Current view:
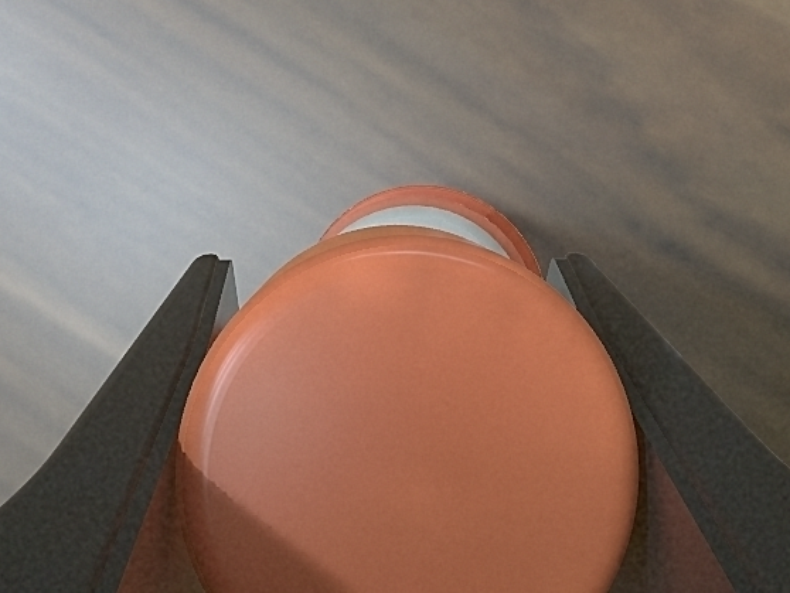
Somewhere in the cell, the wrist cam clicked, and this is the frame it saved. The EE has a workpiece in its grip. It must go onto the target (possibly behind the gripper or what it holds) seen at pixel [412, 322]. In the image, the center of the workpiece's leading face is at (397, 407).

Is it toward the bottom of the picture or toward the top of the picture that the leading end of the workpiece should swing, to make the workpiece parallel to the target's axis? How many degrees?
0.8 deg down
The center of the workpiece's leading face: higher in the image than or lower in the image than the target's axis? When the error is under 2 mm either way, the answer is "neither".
Lower
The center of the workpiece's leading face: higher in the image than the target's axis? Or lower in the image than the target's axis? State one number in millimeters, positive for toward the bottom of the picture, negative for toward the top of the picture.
3.9
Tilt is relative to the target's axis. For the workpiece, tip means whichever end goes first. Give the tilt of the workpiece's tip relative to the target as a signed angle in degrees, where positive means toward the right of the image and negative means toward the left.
-5.8°
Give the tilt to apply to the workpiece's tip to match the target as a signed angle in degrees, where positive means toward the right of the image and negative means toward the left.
+5.8°
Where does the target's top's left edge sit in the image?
(296, 321)
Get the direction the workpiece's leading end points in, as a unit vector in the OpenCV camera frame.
[-0.03, 0.11, 0.99]
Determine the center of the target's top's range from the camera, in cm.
13.5 cm
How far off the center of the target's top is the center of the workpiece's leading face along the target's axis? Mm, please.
Can't tell exactly from nearly end-on: roughly 19 to 33 mm. A look from the side would help.
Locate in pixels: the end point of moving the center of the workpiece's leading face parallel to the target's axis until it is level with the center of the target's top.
(419, 363)
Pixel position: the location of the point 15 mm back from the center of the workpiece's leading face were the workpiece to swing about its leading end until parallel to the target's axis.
(380, 441)
